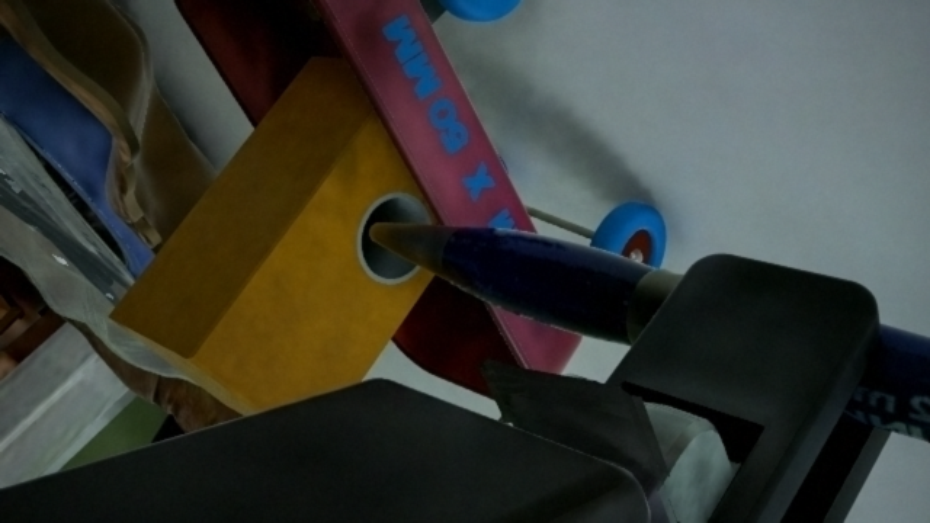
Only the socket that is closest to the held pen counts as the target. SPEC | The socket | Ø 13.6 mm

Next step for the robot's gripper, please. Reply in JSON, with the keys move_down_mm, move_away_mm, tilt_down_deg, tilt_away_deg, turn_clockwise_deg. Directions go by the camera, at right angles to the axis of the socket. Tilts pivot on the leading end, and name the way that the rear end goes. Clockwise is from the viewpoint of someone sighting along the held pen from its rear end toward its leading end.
{"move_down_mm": 0.2, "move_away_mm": 9.0, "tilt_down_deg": 0, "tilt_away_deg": -8, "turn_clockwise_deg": 0}

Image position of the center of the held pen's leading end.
(374, 231)

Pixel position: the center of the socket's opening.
(395, 238)

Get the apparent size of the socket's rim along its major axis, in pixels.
82 px

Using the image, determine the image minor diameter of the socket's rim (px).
65 px

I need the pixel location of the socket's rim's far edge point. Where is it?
(426, 246)

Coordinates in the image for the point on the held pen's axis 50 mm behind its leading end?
(644, 306)

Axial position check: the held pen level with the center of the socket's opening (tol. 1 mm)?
no

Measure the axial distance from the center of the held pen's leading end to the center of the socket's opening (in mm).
5.9 mm

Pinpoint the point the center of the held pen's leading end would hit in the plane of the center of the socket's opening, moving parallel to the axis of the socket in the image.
(352, 225)

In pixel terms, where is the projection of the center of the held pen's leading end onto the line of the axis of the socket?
(417, 244)

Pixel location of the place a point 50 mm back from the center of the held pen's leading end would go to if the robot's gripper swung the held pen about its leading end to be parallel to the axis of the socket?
(613, 295)
